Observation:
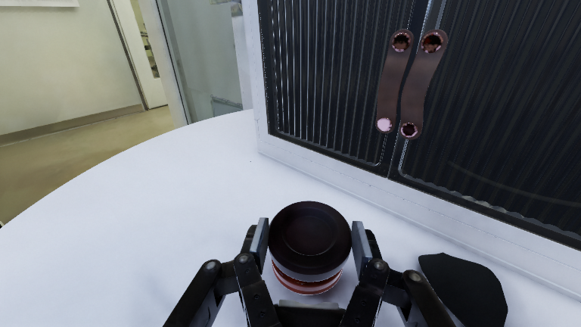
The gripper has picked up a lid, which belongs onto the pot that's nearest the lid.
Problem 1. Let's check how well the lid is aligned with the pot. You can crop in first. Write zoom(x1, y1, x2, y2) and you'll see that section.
zoom(240, 157, 410, 327)
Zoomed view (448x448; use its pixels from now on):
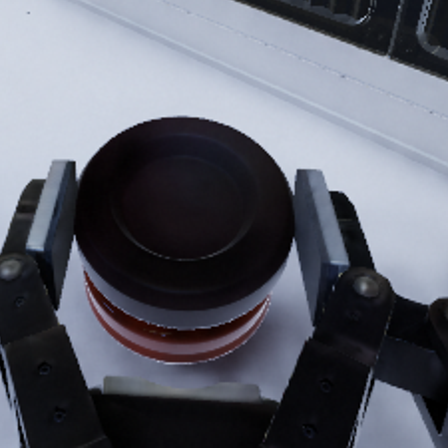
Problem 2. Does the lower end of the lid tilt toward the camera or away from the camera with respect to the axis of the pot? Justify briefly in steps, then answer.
If it were straight, the lid would be seen about 40° from end-on
It's seen about 34° from end-on
Its upper end leans 40 - 34 = 6° toward the camera, so its lower end points away from the camera
So: Away
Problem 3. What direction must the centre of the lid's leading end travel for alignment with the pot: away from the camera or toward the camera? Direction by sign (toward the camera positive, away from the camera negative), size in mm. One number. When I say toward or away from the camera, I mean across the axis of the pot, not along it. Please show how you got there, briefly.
Lower end at (181, 225), pot at (178, 245)
Gap along the axis ≈ 18.7 mm
Pushed straight on, it lands at (180, 263)
Its miss has a component of 17.5 px toward the camera
Scale that way ≈ 2.54 px/mm
Offset = 17.5 / 2.54 = 6.9 mm
So: -6.9
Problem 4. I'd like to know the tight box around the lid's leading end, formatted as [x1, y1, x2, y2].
[77, 143, 289, 331]
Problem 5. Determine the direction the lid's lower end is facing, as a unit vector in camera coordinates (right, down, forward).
[0.04, 0.79, 0.61]
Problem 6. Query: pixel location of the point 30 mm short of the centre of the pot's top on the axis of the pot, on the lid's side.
(179, 182)
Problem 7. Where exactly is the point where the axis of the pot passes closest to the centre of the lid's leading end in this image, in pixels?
(179, 207)
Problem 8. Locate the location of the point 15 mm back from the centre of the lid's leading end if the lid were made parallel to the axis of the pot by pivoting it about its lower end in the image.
(182, 191)
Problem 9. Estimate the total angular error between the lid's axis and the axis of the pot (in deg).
6 degrees
